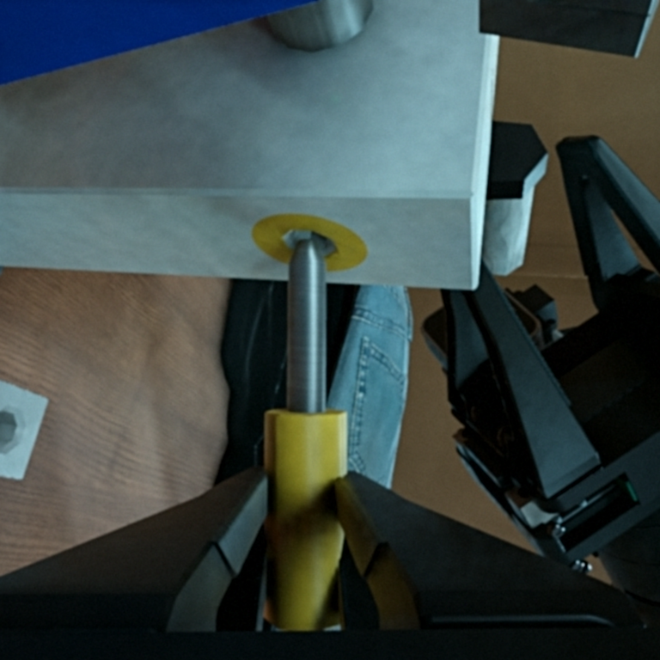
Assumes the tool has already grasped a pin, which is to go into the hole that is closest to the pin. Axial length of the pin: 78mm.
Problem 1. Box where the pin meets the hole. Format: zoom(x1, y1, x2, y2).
zoom(140, 180, 380, 420)
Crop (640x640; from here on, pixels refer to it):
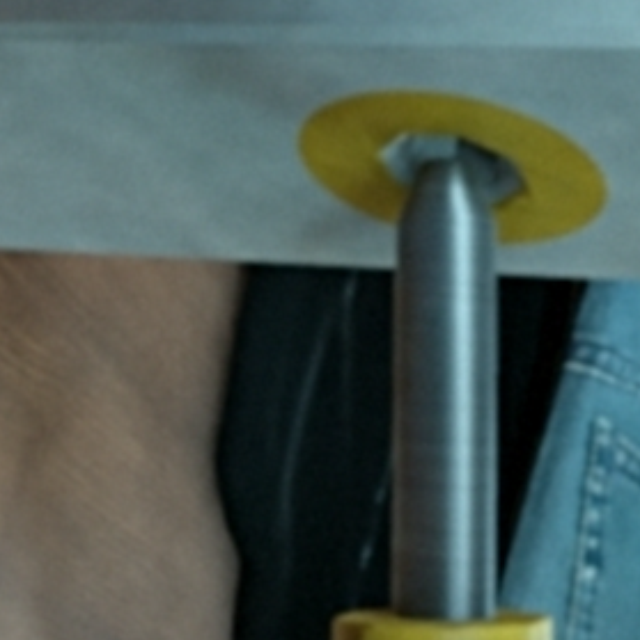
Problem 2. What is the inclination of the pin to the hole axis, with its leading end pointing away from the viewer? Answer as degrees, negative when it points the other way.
-15
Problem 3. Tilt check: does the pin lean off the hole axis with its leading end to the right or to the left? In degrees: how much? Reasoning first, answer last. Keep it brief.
Leading end at [446, 161]
30 mm back along its center line: [444, 537]
If it were straight, that would be at [377, 520]
The difference has a component of 70.5 px to the right
At about 13.13 px/mm, that's 70.5 / 13.13 = 5.4 mm
Its back end leans asin(5.4 / 30) = 10° that way, so its leading end points to the left
Answer: 10° left
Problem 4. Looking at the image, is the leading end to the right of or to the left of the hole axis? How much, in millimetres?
0.6 mm left
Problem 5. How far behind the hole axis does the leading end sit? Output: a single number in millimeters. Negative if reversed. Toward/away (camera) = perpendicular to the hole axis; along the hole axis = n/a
-4.6
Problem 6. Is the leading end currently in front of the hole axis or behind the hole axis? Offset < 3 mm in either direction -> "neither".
in front
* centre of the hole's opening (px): [452, 172]
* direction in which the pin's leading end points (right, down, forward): [0.00, -1.00, 0.05]
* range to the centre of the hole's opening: 13.2 cm
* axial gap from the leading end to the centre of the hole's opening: 1.3 mm
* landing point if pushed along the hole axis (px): [449, 146]
